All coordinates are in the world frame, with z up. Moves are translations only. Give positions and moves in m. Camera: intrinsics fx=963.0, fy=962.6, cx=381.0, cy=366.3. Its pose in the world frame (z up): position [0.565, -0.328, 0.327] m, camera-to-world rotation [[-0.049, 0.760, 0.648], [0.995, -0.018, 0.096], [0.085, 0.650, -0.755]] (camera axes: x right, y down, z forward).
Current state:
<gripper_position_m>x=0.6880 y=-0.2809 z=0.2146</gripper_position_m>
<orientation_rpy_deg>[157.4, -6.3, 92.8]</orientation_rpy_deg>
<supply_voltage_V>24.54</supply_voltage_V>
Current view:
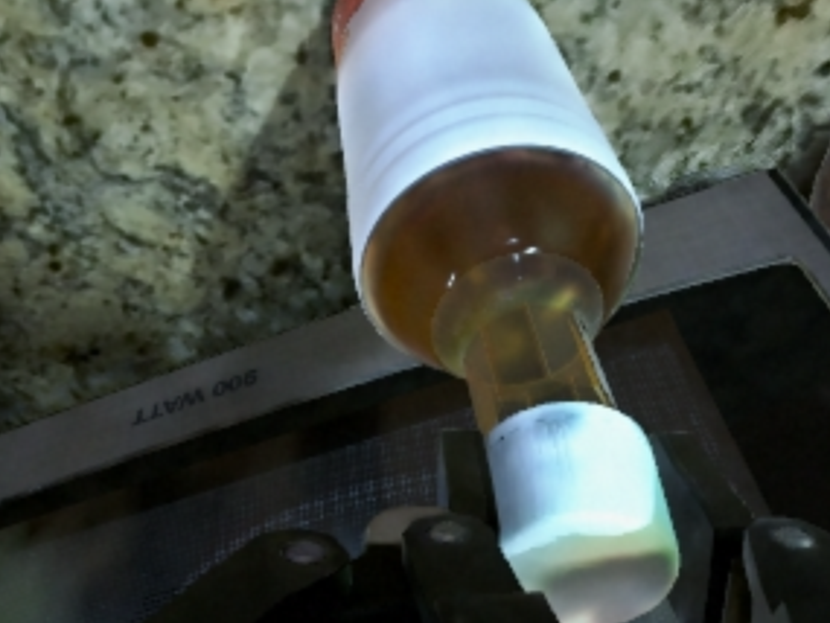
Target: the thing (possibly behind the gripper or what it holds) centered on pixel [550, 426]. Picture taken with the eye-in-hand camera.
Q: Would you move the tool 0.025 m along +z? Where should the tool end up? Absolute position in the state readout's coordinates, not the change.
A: x=0.6880 y=-0.2809 z=0.2396
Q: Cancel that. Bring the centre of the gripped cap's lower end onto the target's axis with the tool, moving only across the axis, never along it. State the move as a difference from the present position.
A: x=0.0000 y=-0.0001 z=0.0000
